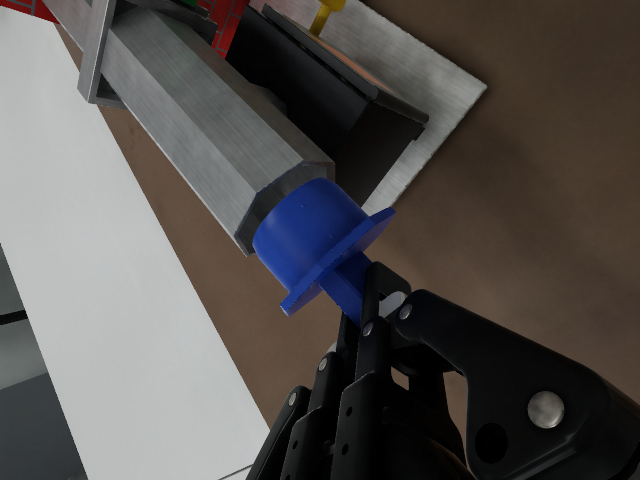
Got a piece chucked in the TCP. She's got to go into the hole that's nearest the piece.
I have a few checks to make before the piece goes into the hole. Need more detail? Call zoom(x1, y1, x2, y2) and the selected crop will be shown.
zoom(130, 60, 370, 300)
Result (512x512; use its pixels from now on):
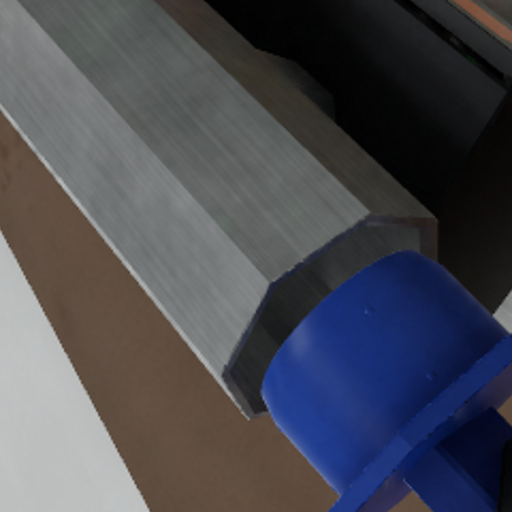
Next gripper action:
Tilt the piece's rear end 9° toward the camera, pivoting on its leading end. Move the piece 6.0 mm away from the camera. Then push it straight in.
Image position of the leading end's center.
(344, 329)
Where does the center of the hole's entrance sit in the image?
(340, 322)
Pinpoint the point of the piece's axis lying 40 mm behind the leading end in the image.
(473, 465)
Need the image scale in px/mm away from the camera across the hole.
2.0
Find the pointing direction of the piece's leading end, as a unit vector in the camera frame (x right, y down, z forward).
[-0.68, -0.71, 0.19]
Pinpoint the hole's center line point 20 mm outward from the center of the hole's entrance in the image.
(397, 383)
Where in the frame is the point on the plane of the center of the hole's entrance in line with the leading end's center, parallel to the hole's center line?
(331, 314)
